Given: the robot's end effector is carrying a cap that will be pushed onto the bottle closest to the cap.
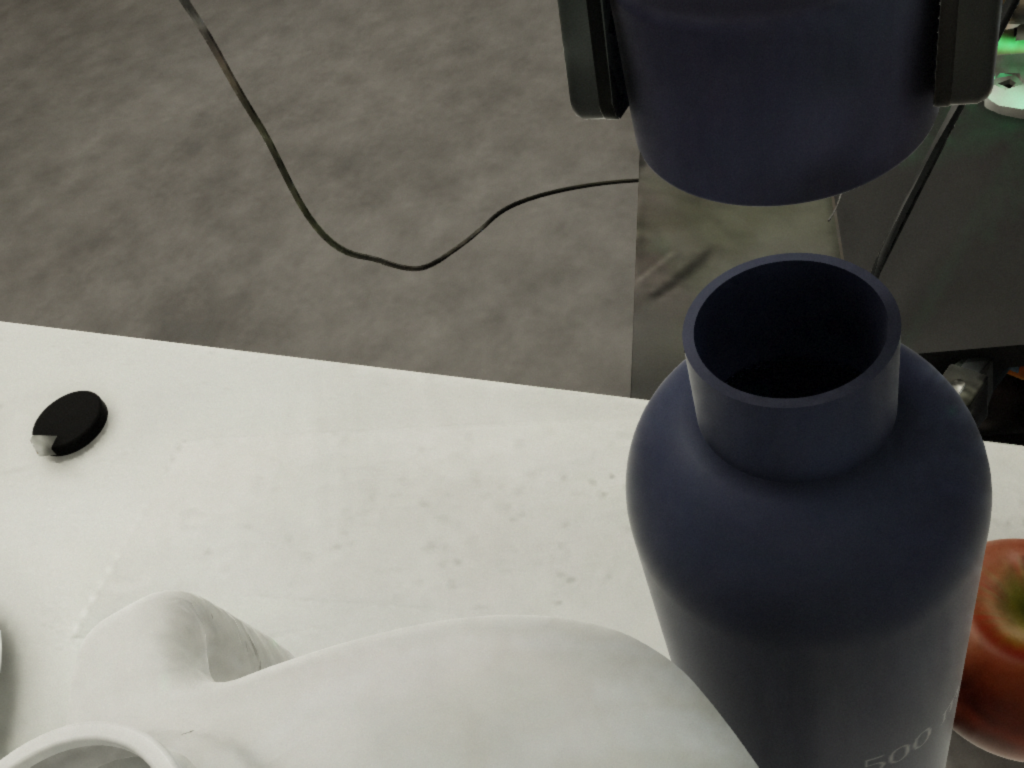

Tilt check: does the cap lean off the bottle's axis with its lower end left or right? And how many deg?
Left, 0.3°
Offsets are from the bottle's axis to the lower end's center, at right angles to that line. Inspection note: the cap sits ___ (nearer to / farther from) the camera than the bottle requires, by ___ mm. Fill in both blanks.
Farther from, 3.9 mm
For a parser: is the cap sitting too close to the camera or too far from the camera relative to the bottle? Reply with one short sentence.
It is too far from the camera.
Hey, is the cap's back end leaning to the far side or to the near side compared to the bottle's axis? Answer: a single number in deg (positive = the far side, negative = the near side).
-0.5
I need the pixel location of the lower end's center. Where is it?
[781, 112]
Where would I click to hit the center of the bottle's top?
[788, 325]
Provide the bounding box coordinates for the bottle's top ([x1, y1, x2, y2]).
[681, 253, 900, 407]
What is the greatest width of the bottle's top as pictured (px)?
221 px
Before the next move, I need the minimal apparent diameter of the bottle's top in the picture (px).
154 px
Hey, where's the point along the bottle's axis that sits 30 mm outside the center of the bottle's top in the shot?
[778, 189]
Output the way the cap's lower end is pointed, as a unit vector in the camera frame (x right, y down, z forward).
[0.25, 0.63, 0.73]
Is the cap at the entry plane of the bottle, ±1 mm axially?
No
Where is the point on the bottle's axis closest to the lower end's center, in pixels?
[774, 130]
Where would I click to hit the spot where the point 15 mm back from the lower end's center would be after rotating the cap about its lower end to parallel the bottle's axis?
[775, 19]
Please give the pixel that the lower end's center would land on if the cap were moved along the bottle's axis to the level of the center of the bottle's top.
[793, 308]
